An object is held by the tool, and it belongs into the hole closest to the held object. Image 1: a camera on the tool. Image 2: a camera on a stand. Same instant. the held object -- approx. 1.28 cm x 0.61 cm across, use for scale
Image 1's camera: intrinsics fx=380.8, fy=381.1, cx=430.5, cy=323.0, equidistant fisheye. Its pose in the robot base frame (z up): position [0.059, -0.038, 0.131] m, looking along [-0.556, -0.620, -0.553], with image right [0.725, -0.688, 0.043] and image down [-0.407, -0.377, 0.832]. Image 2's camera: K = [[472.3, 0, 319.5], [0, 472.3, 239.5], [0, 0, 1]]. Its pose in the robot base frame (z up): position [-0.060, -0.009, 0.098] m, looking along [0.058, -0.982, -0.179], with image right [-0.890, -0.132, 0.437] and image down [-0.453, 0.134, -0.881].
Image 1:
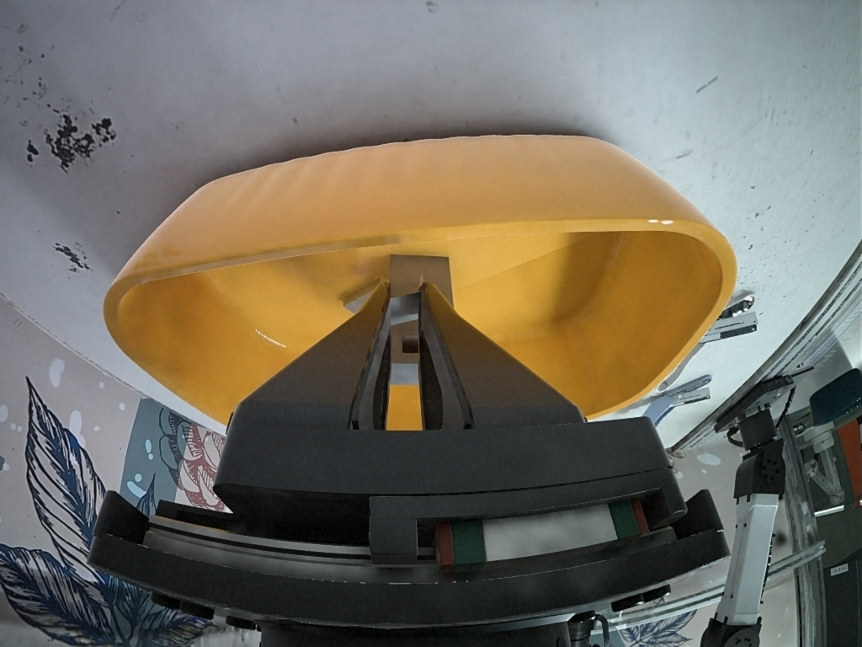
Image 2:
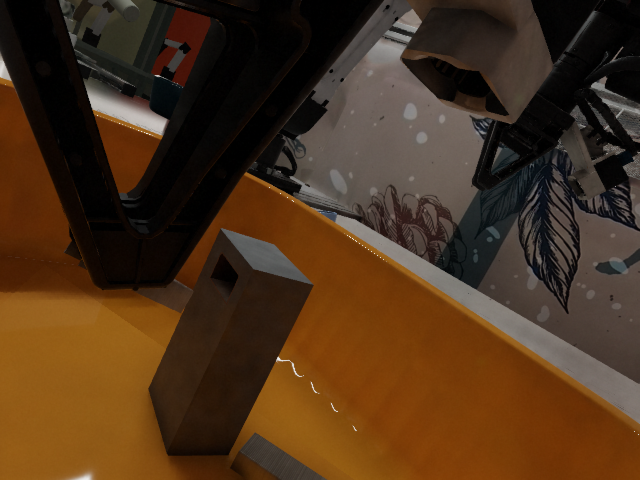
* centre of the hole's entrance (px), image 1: [420, 344]
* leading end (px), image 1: [403, 314]
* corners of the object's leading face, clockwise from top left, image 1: [385, 311], [417, 303], [421, 318], [389, 325]
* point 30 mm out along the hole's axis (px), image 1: [429, 299]
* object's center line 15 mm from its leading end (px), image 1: [404, 299]
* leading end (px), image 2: [176, 294]
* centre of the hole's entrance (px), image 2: [223, 276]
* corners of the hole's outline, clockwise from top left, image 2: [221, 252], [238, 276], [226, 303], [210, 277]
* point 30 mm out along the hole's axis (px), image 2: [114, 250]
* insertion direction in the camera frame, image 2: [0.77, 0.26, 0.59]
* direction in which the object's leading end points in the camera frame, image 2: [0.61, 0.47, 0.64]
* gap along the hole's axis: 0.0139 m
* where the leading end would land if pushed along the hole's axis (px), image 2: [225, 304]
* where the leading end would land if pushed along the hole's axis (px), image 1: [401, 334]
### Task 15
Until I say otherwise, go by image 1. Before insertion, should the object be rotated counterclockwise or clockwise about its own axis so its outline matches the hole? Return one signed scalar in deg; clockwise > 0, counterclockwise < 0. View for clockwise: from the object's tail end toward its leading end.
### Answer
+15
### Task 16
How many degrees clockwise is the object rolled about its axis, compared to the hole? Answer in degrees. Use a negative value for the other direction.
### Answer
-15
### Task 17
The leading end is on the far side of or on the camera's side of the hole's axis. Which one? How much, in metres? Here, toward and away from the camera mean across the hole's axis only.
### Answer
0.0035 m to the far side
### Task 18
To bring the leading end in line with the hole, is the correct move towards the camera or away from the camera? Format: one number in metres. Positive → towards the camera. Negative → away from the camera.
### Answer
+0.0035
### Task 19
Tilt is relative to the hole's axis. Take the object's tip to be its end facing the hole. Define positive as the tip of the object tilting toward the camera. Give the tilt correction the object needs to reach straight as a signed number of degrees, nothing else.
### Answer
15
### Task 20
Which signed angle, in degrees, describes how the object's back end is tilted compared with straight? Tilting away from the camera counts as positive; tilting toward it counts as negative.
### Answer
-15°
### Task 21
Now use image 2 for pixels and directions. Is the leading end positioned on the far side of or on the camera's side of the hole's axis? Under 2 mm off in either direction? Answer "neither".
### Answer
camera's side
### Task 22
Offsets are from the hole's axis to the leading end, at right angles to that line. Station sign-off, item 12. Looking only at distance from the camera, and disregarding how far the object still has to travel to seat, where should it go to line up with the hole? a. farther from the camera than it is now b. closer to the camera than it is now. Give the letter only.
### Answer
a
